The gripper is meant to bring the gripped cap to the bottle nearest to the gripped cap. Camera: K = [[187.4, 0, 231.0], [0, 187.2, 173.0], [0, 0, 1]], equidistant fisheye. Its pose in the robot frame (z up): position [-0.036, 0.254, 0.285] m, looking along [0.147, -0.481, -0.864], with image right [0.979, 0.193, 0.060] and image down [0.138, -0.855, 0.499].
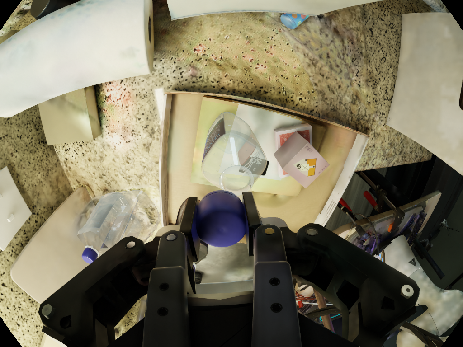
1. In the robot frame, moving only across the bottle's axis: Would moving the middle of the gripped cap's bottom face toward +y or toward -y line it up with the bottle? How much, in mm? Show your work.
Move to the right ≈ 14.0 mm, along [0.97, 0.26, 0.00]
Move further from the camera ≈ 15.4 mm, along [0.26, -0.97, 0.00]
y: 14.0 × 0.26 + 15.4 × -0.97 = -11.3 mm
Answer: -y, 11.3 mm
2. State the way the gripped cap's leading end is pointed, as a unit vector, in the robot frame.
[0.03, -0.16, -0.99]
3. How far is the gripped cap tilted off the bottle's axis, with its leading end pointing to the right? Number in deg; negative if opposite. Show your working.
Leading end at (220, 209)
20 mm back along its center line: (221, 228)
If it were straight, that would be at (221, 232)
The difference has a component of 0.5 px to the right
At about 1.78 px/mm, that's 0.5 / 1.78 = 0.3 mm
Its rear end leans asin(0.3 / 20) = 1° that way, so its leading end points to the left
Answer: -1
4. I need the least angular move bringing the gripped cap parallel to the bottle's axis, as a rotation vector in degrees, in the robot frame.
[9, 2, 0]
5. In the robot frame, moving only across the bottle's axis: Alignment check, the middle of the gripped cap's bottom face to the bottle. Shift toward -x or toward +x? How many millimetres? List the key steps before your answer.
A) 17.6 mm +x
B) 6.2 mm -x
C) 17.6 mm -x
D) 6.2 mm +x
Move to the right ≈ 14.0 mm, along [0.97, 0.26, 0.00]
Move further from the camera ≈ 15.4 mm, along [0.26, -0.97, 0.00]
x: 14.0 × 0.97 + 15.4 × 0.26 = 17.6 mm
Answer: A
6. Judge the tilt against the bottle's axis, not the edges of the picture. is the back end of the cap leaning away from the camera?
no
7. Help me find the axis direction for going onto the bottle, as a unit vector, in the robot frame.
[0.00, 0.00, -1.00]
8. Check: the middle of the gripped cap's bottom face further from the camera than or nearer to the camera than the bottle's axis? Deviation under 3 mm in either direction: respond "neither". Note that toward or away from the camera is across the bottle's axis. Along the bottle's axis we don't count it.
nearer
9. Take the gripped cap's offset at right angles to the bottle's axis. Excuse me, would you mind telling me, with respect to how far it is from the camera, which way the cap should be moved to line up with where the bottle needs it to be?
Farther from the camera
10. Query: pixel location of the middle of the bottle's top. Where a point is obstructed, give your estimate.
(238, 192)
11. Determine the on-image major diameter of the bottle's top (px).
27 px
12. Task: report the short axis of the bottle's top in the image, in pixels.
21 px
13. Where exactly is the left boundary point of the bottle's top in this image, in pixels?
(224, 194)
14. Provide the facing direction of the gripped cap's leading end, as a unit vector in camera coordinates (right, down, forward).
[-0.06, -0.35, 0.94]
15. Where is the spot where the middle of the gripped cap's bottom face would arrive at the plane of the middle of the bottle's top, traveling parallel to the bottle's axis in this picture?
(220, 179)
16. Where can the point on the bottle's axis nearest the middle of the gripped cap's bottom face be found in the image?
(243, 224)
